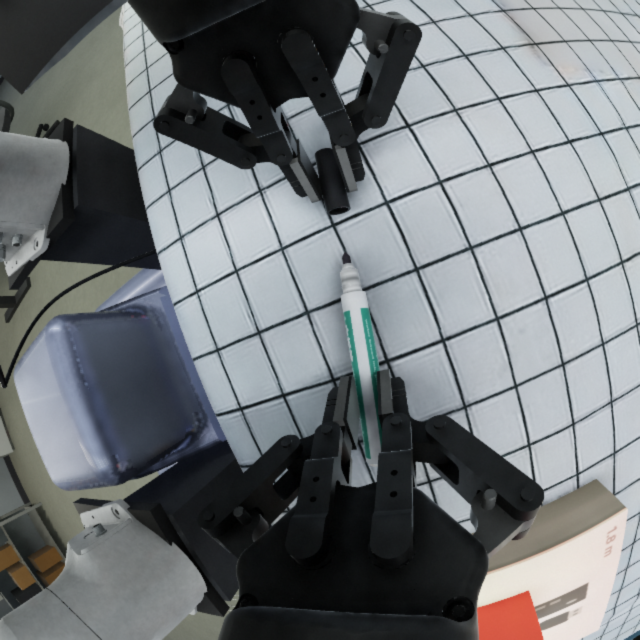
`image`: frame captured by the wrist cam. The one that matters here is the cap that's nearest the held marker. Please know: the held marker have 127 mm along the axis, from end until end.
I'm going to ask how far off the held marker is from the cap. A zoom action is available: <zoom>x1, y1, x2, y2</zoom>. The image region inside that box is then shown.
<zoom>270, 170, 410, 310</zoom>
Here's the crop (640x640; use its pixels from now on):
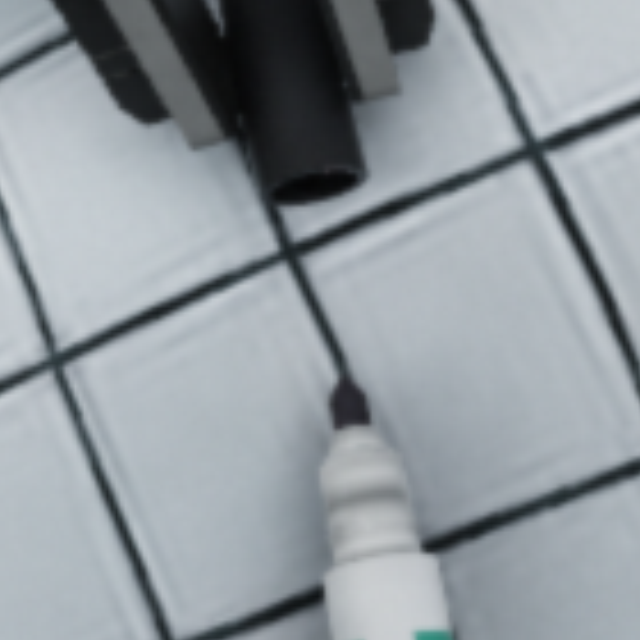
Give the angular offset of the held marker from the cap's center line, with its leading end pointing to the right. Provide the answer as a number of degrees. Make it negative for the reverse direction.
+1
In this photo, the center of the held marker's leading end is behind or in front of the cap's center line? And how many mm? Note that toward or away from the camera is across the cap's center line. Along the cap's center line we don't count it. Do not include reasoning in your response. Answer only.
5.0 mm in front
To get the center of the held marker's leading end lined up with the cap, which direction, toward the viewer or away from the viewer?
Away
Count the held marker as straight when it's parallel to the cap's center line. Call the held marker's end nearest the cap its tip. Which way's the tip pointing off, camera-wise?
Away from the camera.
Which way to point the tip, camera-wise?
Toward the camera.
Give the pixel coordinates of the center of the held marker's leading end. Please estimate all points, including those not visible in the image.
(343, 376)
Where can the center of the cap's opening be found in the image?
(314, 187)
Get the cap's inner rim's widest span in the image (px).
88
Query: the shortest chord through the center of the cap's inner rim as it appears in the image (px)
27
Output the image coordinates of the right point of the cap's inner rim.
(357, 177)
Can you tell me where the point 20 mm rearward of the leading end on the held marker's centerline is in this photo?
(371, 521)
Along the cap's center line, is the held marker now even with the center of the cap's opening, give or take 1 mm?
No
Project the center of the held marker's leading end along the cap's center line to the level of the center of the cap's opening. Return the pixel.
(298, 179)
